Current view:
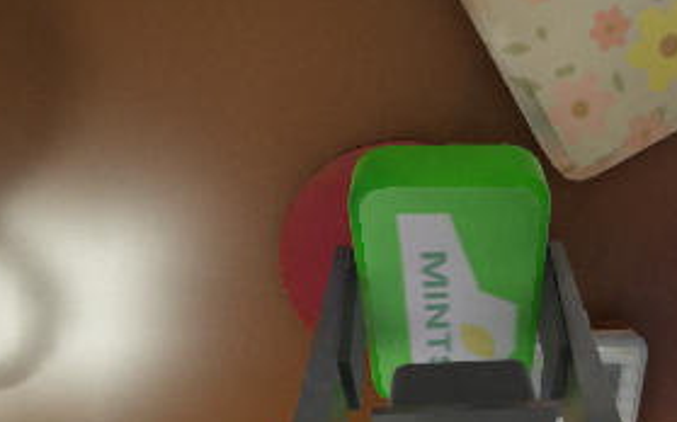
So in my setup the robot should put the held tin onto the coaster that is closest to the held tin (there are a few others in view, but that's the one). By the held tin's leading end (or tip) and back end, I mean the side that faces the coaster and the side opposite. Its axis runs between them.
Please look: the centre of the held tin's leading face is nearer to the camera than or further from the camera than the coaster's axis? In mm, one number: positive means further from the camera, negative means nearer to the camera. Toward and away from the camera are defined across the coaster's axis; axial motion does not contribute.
-12
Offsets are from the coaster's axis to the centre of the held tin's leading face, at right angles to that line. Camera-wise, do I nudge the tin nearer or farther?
farther
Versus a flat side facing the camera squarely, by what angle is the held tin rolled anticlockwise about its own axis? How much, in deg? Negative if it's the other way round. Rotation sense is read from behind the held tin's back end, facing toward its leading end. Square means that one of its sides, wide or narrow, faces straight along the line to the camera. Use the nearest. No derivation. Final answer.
-2
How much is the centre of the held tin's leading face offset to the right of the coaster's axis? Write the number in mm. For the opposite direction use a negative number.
14
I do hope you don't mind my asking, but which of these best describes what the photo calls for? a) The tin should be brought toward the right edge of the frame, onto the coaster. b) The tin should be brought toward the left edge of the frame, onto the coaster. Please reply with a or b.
b
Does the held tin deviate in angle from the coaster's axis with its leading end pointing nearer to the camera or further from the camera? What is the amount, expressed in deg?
nearer, 13°
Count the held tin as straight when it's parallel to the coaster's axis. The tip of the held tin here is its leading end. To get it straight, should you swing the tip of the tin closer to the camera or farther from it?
farther
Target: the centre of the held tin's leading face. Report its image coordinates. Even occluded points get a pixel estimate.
[450, 267]
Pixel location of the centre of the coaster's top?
[409, 268]
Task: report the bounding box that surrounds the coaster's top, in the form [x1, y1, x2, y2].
[277, 139, 534, 373]
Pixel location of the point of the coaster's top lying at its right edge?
[535, 268]
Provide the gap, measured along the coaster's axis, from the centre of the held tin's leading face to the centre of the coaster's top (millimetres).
27 mm
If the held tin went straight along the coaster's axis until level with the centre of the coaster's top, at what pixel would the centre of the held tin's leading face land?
[447, 236]
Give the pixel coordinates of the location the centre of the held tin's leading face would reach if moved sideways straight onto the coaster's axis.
[407, 301]
